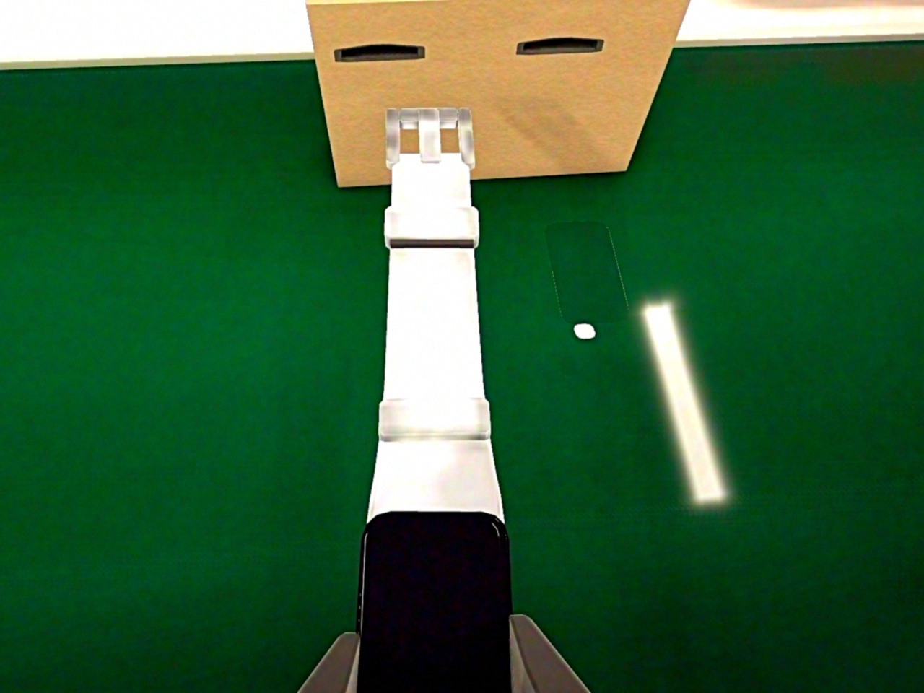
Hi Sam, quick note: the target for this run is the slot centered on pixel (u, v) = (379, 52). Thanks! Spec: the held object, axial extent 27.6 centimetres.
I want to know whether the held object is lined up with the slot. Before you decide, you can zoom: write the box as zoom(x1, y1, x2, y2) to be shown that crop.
zoom(200, 0, 670, 470)
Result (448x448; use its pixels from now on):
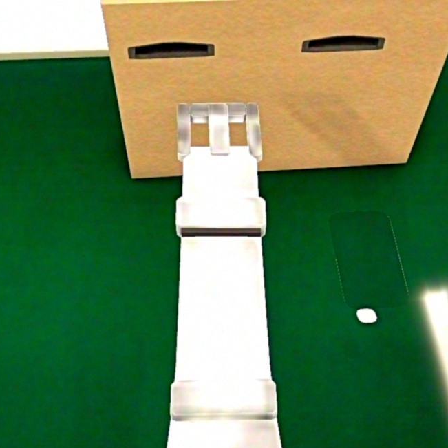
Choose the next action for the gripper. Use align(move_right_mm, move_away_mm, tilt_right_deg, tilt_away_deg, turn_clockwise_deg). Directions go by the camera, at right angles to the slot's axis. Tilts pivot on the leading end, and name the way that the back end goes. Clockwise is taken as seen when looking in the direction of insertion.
align(-11.4, 14.9, 6, 1, 0)
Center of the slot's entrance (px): (171, 50)
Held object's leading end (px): (218, 103)
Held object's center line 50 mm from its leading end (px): (216, 268)
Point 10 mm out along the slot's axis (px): (173, 73)
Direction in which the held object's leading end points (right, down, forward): [-0.02, -0.89, 0.46]
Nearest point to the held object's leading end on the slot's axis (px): (179, 149)
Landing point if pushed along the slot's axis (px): (205, 2)
